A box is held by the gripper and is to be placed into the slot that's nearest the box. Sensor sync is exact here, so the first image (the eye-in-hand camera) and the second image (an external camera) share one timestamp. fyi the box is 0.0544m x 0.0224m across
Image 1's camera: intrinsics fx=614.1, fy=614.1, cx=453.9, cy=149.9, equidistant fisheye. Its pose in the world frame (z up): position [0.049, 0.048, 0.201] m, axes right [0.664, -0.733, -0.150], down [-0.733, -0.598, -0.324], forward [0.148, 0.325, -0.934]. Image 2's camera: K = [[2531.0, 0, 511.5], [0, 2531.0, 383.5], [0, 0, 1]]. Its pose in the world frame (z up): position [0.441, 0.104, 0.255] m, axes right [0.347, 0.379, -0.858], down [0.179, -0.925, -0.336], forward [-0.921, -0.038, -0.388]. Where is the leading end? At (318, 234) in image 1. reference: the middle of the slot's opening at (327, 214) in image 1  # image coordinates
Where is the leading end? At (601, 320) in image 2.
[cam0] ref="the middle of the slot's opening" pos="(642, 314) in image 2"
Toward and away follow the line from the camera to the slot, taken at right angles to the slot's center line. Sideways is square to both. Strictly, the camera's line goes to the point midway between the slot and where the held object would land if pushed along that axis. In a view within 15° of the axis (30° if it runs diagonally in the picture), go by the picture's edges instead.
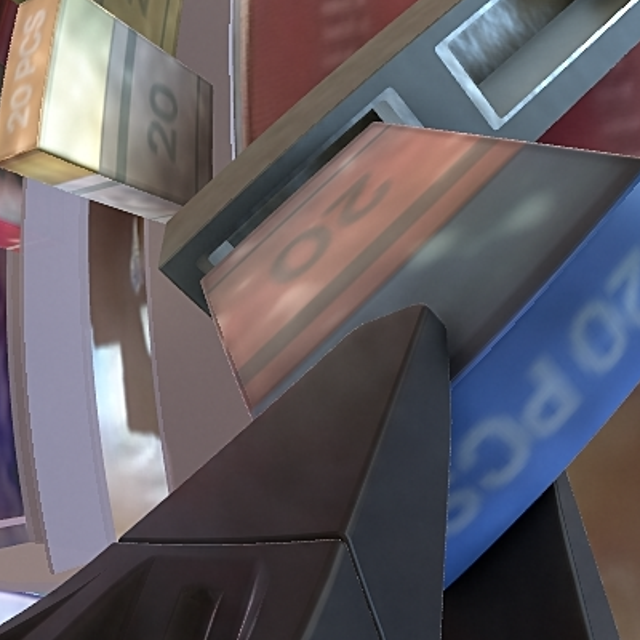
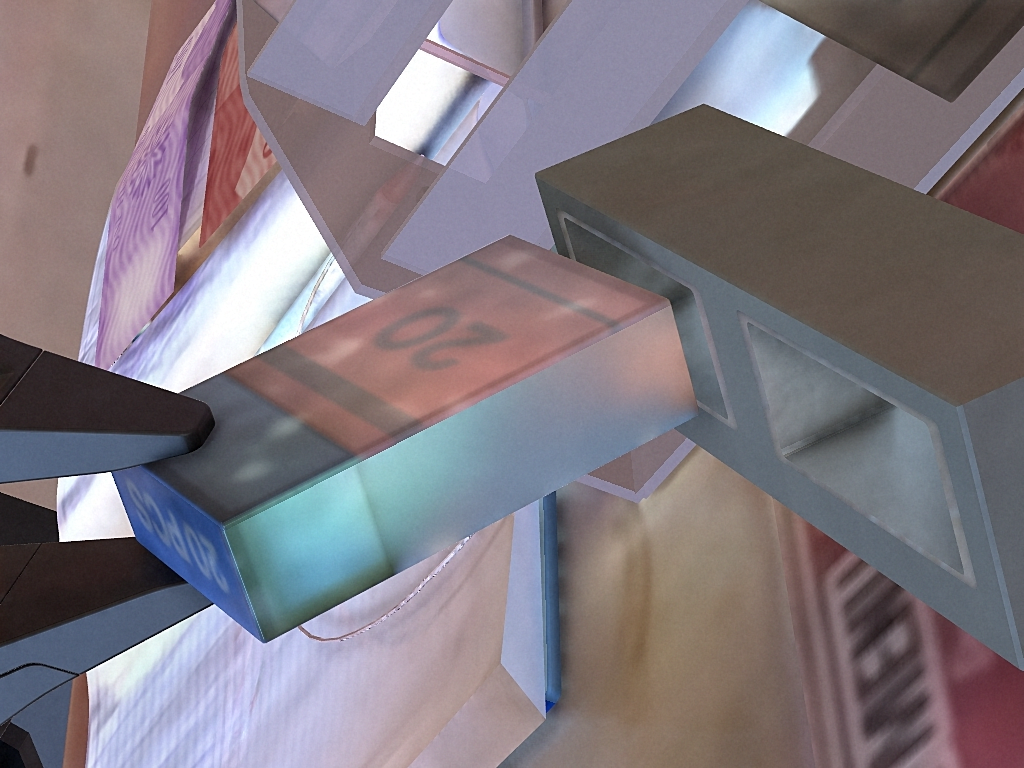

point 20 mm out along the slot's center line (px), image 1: (345, 242)
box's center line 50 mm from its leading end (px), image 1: (409, 303)
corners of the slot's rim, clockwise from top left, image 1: (206, 258), (384, 98), (444, 172), (276, 324)
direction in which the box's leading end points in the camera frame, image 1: [-0.48, -0.09, 0.87]
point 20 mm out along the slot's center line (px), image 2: (540, 357)
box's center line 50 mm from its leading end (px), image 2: (358, 442)
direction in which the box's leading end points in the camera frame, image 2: [0.83, -0.42, 0.36]
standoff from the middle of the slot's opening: 6.3 mm
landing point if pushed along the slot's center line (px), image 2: (632, 307)
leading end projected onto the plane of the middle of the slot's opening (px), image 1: (313, 226)
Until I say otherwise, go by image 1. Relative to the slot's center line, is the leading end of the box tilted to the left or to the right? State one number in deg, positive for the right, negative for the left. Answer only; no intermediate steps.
-8.1
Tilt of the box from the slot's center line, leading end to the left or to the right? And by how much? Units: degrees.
left, 8.1°
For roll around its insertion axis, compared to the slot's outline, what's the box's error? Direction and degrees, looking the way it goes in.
Clockwise 2.2°
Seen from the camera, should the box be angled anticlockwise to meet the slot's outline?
Yes
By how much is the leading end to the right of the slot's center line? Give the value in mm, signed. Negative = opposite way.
-4.2
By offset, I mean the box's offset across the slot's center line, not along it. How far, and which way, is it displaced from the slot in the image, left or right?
4.2 mm left
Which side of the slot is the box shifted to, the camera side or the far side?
The far side, 0.7 mm.
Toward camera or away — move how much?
0.7 mm toward the camera.
